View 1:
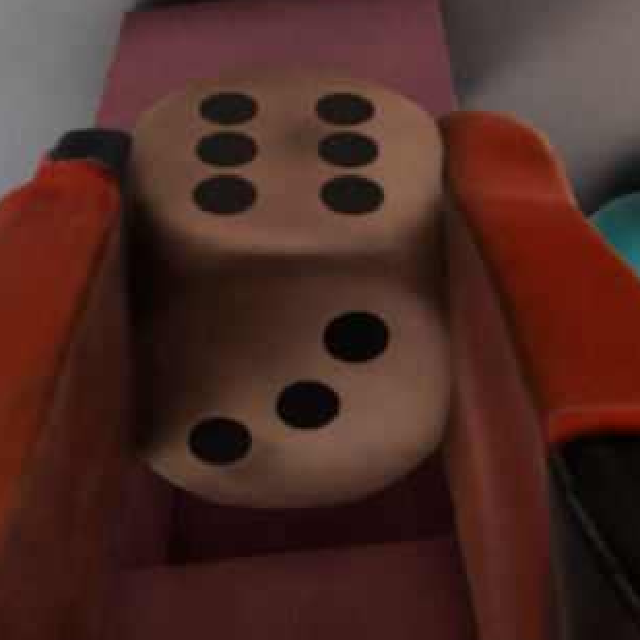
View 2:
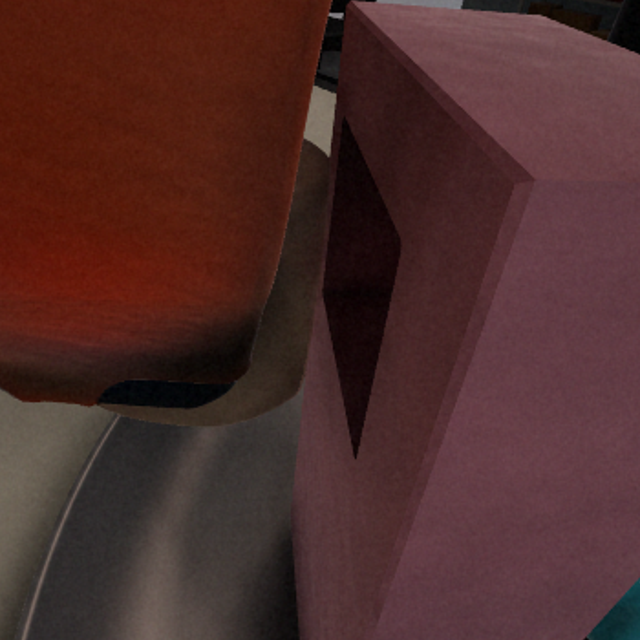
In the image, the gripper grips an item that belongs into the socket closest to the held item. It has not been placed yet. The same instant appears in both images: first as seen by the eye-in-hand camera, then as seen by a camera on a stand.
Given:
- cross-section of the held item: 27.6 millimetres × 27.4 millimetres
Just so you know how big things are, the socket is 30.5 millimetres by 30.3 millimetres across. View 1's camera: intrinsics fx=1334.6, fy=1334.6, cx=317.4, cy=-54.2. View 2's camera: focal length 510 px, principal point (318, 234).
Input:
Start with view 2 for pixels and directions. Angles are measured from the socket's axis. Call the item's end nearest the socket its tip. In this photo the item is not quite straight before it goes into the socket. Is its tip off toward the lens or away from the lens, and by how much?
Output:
Toward the lens, 6°

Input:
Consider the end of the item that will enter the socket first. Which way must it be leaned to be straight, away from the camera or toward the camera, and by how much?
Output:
Away from the camera, 6°

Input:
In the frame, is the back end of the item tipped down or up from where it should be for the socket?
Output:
up

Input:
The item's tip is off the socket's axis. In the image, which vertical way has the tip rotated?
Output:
Down

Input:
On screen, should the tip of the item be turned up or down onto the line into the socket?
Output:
up
